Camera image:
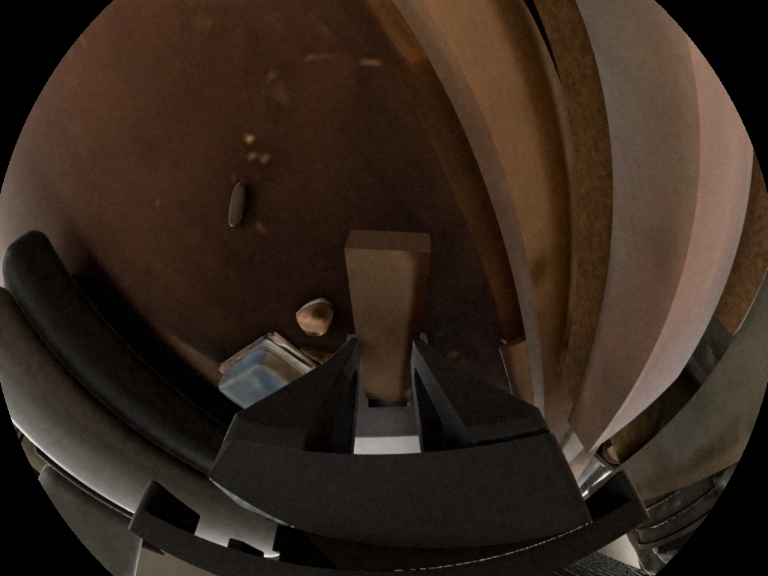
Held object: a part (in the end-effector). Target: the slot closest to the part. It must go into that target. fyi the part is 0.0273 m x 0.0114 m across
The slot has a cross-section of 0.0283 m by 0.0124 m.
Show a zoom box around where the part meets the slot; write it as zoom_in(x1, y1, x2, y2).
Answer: zoom_in(290, 260, 490, 460)
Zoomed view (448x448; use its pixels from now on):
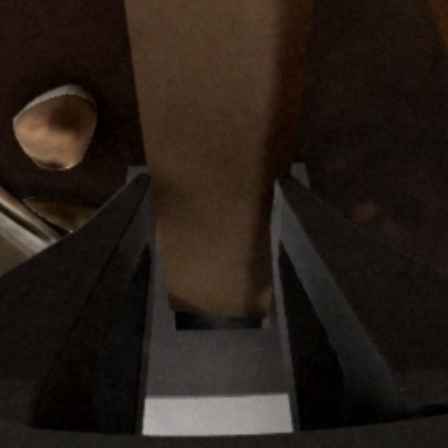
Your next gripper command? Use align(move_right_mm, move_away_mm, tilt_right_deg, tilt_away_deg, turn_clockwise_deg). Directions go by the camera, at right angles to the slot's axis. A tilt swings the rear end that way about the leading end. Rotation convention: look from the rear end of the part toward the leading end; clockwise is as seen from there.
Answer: align(0.3, 0.5, 1, 9, -8)
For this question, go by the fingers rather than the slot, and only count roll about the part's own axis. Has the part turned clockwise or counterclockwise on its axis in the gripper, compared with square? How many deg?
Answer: Clockwise, 7°
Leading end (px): (220, 297)
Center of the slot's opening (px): (220, 312)
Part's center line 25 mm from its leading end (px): (220, 255)
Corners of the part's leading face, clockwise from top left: (175, 275), (269, 283), (267, 318), (170, 310)
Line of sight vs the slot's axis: 33°
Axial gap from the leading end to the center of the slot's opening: 0.90 cm
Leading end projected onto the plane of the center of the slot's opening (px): (219, 313)
